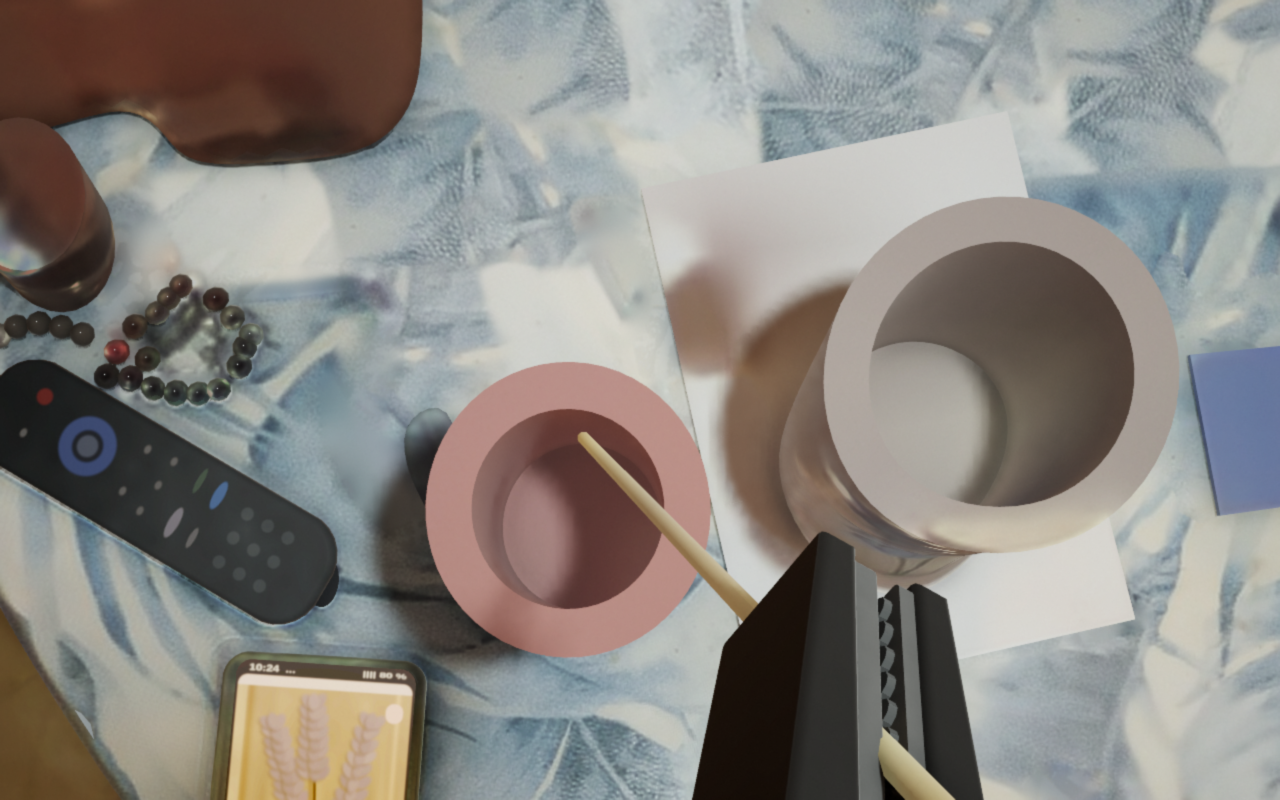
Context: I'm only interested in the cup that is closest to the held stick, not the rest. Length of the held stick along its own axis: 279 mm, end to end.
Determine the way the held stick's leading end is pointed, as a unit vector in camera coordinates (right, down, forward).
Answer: [-0.15, -0.10, 0.98]

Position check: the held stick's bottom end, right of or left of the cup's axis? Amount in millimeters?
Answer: right, 5.0 mm

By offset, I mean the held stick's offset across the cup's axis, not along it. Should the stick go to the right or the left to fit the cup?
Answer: It should go to the left.

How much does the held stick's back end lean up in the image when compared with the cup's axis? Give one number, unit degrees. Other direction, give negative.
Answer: -11

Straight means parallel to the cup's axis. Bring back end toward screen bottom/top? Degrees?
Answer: Toward screen top, 11°

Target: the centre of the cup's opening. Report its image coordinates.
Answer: (568, 508)

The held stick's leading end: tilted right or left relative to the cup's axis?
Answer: left

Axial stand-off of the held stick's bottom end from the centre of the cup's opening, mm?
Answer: Can't tell exactly from nearly end-on: roughly 3 to 44 mm. A look from the side would help.

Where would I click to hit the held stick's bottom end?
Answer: (583, 437)

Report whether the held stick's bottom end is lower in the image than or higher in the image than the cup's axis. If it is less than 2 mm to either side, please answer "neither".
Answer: higher

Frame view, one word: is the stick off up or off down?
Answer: up

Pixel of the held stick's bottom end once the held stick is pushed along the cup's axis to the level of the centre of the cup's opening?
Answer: (587, 444)

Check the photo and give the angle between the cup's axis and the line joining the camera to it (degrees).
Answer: 3 degrees
